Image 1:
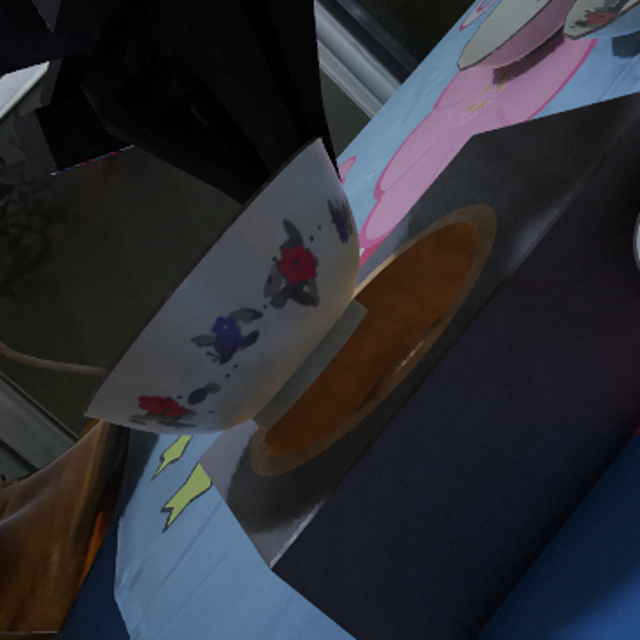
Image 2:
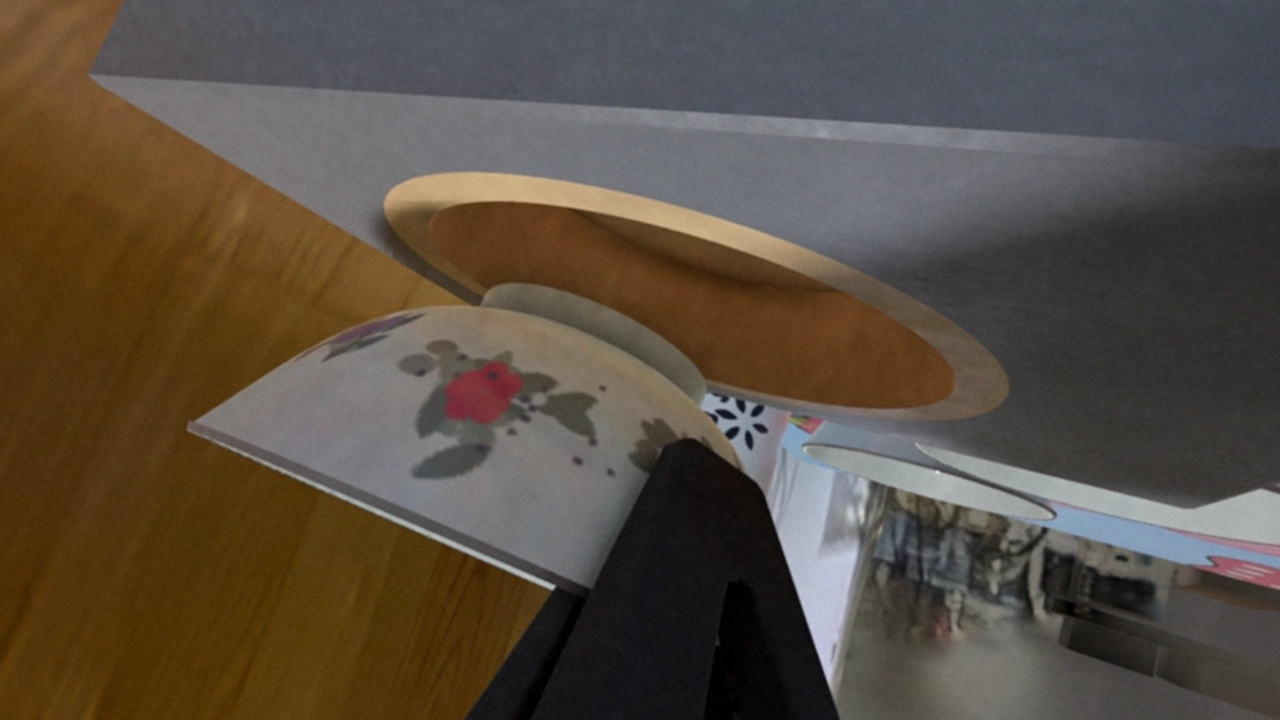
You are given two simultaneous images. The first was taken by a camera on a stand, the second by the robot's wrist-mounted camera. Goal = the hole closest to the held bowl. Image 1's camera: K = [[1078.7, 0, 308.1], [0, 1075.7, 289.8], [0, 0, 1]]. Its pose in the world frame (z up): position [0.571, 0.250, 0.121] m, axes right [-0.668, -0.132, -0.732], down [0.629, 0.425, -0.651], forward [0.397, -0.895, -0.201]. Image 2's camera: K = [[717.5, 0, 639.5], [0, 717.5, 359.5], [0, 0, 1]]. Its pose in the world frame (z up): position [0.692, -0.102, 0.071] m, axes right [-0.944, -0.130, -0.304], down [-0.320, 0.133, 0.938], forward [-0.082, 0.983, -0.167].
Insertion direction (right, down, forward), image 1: [0.73, 0.65, 0.20]
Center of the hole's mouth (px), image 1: [367, 335]
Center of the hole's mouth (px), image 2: [680, 326]
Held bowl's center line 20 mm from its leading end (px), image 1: [255, 319]
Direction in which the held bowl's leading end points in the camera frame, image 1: [0.77, 0.64, 0.01]
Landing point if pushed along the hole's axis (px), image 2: [605, 318]
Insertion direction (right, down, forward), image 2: [0.30, -0.94, 0.17]
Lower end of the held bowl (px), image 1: [316, 370]
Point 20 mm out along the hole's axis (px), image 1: [310, 284]
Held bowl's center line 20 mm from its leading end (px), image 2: [544, 459]

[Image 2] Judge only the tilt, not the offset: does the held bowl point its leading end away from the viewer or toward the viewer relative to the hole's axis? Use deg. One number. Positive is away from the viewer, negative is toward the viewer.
+10

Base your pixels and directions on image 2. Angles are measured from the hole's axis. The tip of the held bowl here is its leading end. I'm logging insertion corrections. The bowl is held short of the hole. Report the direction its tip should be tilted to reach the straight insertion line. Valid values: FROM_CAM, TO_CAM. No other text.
TO_CAM

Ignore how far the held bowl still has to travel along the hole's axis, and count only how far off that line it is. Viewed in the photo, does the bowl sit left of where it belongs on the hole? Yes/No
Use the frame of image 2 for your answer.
Yes
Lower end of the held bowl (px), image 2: [594, 350]
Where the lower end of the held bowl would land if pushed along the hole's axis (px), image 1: [333, 384]

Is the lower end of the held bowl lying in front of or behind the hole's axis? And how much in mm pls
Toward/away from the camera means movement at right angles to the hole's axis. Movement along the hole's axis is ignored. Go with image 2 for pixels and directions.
11.6 mm behind

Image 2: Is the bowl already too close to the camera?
No
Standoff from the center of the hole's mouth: 5.8 mm

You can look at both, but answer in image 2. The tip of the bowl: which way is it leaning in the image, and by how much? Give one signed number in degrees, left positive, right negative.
-5°

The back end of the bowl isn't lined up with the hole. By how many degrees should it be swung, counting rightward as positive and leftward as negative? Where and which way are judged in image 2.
+5°

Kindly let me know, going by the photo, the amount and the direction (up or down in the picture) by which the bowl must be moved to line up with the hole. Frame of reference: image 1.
Up, 15.3 mm

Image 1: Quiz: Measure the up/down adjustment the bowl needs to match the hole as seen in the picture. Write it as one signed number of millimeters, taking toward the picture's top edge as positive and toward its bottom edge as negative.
+15.3 mm
